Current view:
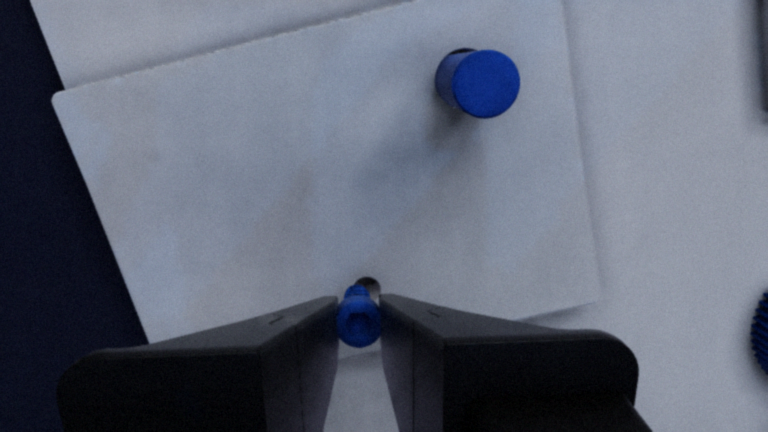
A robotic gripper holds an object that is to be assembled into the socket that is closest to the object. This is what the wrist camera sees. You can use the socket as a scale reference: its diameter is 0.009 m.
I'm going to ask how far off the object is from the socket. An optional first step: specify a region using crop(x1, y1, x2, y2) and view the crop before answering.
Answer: crop(330, 230, 470, 370)
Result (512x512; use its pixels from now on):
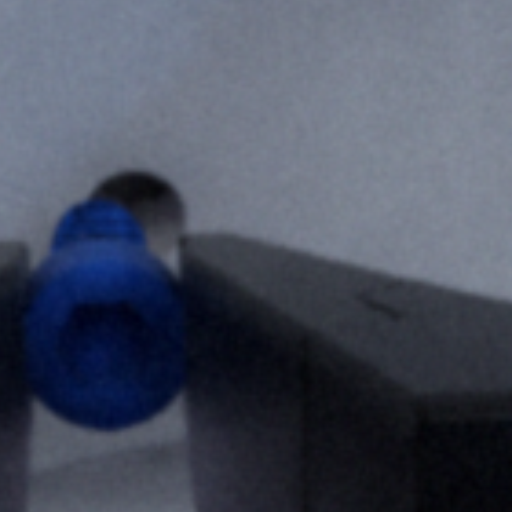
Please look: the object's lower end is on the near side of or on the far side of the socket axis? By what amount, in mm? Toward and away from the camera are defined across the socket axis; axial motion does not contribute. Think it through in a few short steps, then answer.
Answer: Leading end at [98, 244], socket at [134, 220]
Gap along the axis ≈ 8.4 mm
Pushed straight in, it lands at [102, 204]
Its miss has a component of 13.9 px to the near side
Scale that way ≈ 10.29 px/mm
Offset = 13.9 / 10.29 = 1.4 mm
Answer: Near side, 1.4 mm
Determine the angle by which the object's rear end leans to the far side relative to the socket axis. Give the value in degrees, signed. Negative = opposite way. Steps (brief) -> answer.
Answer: Leading end at [98, 244]
20 mm back along its center line: [104, 316]
If it were straight, that would be at [90, 357]
The difference has a component of 39.6 px to the near side
At about 12.0 px/mm, that's 39.6 / 12.0 = 3.3 mm
Its rear end leans asin(3.3 / 20) = 9° that way, so its leading end points to the far side
Answer: -9
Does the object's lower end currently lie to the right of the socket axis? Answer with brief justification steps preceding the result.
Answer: Leading end at [98, 244], socket at [134, 220]
Gap along the axis ≈ 8.4 mm
Pushed straight in, it lands at [102, 204]
Its miss has a component of 32.9 px left
Scale that way ≈ 11.17 px/mm
Offset = 32.9 / 11.17 = 2.9 mm
Answer: No
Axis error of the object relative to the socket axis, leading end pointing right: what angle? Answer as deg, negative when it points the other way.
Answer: -3
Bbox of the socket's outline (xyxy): [84, 173, 184, 266]
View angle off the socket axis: 24 degrees
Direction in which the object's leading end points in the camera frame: [-0.07, -0.12, 0.99]
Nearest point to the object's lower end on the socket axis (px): [132, 260]
